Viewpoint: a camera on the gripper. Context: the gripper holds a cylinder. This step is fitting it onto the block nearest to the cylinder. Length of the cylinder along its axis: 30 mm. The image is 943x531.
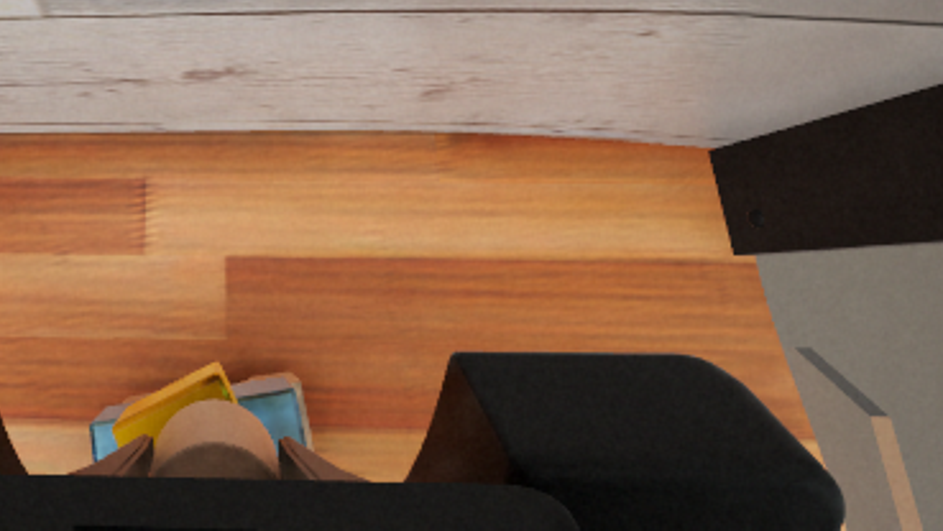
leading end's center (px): (215, 465)
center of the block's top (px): (190, 460)
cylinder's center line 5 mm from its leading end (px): (215, 474)
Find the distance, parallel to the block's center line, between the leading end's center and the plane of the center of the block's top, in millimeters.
Hard to tell when looking along the axis: probably 0 to 11 mm. A look from the side would help.
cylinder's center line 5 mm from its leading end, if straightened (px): (215, 471)
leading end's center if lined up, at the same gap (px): (189, 464)
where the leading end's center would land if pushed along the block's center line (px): (215, 461)
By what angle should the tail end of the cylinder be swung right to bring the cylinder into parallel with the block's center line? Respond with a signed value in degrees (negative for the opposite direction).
0
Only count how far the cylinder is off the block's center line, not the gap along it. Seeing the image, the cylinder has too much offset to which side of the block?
The right
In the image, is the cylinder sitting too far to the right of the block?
Yes
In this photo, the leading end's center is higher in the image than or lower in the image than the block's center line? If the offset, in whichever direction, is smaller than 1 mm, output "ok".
ok
